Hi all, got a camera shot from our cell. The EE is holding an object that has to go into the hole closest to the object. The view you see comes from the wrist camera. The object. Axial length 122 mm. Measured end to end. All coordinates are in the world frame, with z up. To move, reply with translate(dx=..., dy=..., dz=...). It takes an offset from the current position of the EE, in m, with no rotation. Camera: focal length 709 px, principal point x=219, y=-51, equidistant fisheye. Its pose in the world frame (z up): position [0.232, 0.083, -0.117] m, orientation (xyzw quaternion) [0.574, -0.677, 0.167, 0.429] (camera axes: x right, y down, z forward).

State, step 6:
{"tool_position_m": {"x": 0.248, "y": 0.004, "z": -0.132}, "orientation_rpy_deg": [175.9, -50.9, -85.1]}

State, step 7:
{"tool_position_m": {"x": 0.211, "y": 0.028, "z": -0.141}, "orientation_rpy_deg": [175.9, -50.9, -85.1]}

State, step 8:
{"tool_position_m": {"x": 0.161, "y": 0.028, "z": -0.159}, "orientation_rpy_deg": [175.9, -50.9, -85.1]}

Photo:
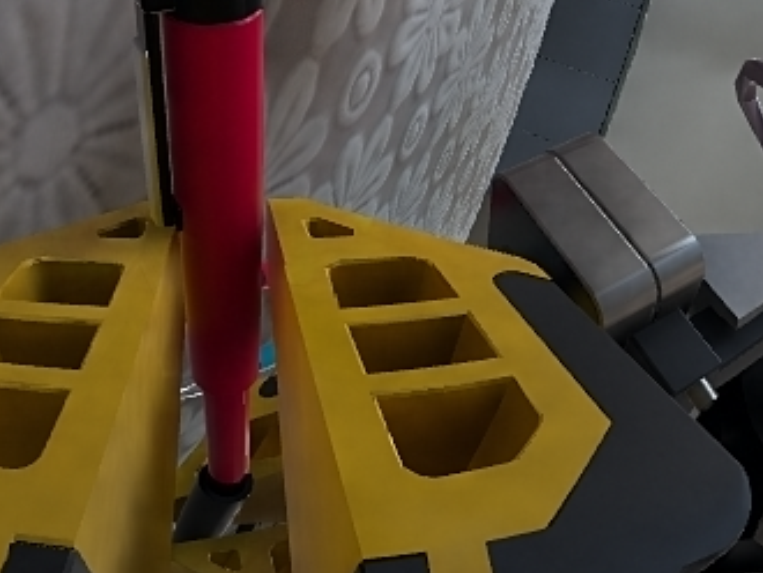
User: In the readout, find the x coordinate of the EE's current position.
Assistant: 0.161
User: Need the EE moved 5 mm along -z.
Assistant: translate(dx=0.000, dy=0.000, dz=-0.005)
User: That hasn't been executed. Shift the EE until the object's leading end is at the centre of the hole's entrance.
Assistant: translate(dx=-0.002, dy=0.002, dz=0.001)
